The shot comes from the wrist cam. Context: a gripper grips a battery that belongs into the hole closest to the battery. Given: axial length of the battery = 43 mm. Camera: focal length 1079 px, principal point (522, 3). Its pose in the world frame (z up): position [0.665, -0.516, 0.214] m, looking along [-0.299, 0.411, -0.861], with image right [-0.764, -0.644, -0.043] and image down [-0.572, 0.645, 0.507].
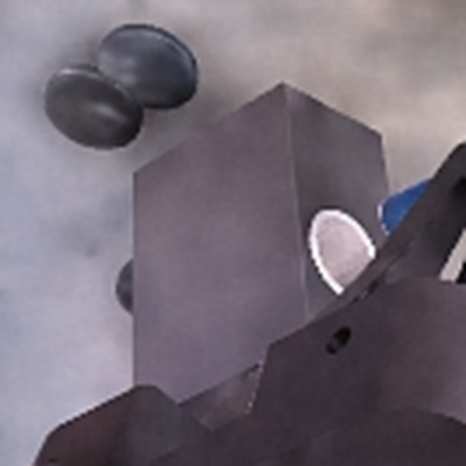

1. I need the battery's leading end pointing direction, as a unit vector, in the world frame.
[0.26, 0.95, -0.17]
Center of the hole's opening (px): (345, 254)
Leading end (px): (397, 220)
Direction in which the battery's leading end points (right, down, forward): [-0.80, 0.38, 0.46]
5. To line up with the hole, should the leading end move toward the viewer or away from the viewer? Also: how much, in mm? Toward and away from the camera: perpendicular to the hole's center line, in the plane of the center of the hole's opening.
1.4 mm away
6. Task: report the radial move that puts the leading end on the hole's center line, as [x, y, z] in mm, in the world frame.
[-1.7, 0.4, -0.5]
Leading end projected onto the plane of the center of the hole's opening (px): (339, 250)
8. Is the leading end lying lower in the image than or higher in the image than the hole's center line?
Higher
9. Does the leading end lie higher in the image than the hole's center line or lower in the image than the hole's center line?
Higher
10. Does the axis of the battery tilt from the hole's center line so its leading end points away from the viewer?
Yes
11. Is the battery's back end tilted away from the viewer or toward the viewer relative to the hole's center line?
Toward
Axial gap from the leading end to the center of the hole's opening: 14.1 mm
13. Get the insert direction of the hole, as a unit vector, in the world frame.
[0.26, 0.97, 0.00]
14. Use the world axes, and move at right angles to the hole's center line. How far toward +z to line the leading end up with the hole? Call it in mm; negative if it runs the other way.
-0.5
